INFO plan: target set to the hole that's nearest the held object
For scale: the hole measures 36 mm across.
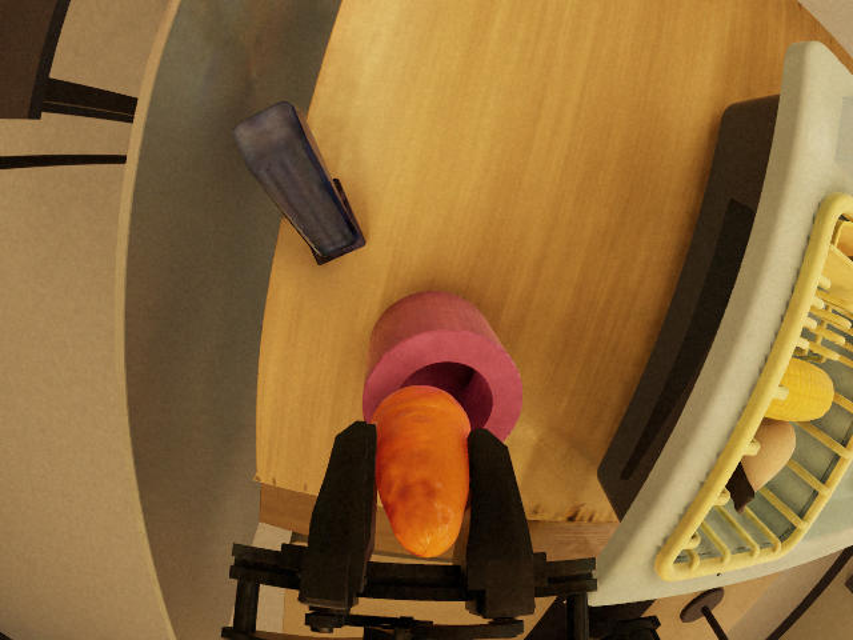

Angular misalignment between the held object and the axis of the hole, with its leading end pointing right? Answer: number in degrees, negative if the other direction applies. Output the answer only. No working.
+1

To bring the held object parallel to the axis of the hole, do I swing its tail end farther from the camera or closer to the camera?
Farther
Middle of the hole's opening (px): (444, 406)
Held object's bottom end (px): (419, 426)
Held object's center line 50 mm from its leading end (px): (426, 524)
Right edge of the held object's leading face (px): (465, 418)
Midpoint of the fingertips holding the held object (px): (421, 438)
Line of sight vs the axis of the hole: 31 degrees
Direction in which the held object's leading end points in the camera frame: [-0.05, -0.25, 0.97]
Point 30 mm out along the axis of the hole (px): (455, 456)
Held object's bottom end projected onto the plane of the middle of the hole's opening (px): (417, 409)
